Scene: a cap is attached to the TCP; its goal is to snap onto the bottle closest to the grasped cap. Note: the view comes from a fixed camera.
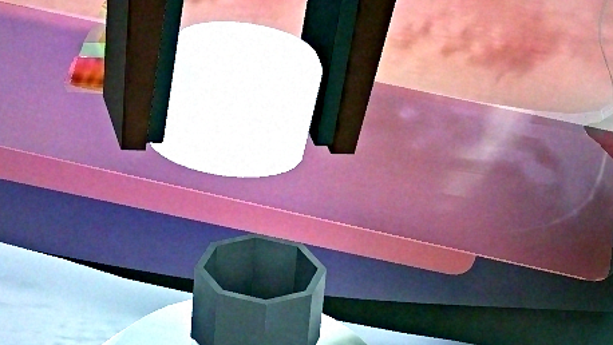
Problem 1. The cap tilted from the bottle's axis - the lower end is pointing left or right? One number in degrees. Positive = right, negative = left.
-4
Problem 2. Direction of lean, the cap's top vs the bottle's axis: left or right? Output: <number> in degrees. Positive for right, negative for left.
+4
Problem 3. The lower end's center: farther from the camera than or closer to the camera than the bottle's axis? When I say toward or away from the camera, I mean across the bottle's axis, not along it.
Farther
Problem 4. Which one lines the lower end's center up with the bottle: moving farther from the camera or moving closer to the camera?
Closer
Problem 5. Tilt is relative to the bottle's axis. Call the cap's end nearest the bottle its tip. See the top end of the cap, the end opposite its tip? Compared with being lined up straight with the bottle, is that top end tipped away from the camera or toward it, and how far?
Away from the camera, 6 degrees.
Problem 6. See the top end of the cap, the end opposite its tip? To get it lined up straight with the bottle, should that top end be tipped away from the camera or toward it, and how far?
Toward the camera, 6 degrees.
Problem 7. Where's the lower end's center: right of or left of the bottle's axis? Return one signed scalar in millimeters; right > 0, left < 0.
-7.8
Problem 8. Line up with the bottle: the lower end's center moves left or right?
Right
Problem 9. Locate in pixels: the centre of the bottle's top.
x=260, y=268
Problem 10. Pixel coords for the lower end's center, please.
x=225, y=143
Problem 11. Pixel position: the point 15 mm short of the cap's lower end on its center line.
x=236, y=65
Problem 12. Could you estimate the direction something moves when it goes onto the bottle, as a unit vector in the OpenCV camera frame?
[-0.07, 0.84, 0.54]
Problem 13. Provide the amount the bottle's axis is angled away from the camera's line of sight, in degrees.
58 degrees
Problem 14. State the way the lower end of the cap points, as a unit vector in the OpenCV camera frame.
[-0.14, 0.89, 0.44]
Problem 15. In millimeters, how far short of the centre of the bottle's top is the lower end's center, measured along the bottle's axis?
18.8 mm
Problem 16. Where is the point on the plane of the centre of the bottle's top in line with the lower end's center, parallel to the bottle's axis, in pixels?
x=219, y=233
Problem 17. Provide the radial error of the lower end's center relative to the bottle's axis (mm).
13.3 mm
